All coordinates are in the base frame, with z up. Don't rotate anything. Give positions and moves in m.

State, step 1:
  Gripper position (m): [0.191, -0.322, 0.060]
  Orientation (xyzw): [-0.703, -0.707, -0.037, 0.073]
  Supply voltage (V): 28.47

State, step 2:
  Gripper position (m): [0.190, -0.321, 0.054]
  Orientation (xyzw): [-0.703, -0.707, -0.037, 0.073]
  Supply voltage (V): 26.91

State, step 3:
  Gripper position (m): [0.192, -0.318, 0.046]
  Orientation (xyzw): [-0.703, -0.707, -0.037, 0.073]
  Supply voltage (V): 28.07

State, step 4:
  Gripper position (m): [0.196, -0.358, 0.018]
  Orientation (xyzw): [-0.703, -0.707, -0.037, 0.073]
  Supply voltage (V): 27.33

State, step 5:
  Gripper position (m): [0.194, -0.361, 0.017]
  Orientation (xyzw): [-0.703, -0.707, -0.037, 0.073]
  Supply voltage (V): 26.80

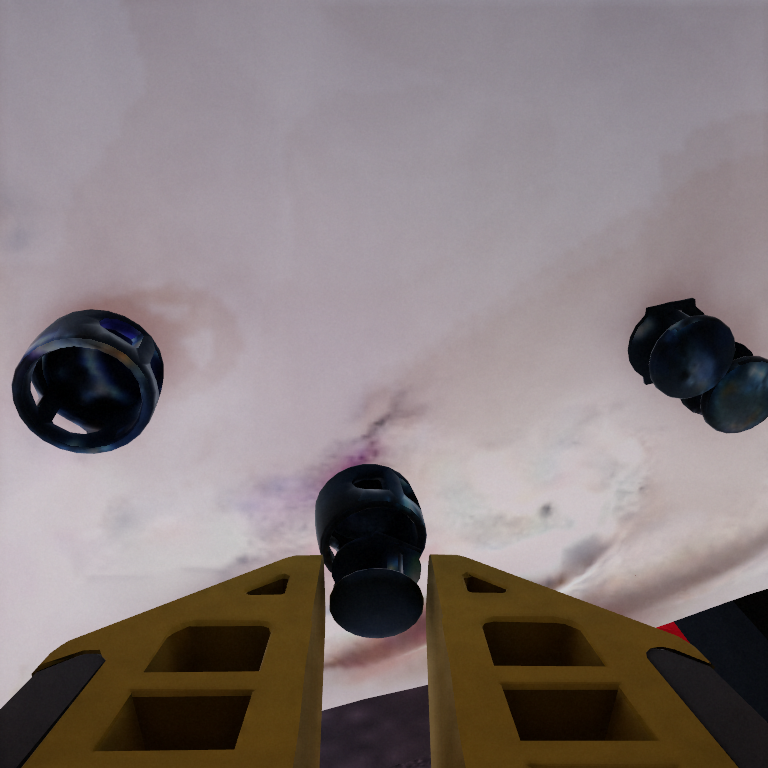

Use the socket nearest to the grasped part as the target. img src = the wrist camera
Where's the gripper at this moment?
[0.194, -0.361, 0.017]
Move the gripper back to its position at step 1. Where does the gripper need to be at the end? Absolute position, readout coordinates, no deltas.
[0.191, -0.322, 0.060]
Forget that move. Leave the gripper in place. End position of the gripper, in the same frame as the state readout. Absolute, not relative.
[0.194, -0.361, 0.017]
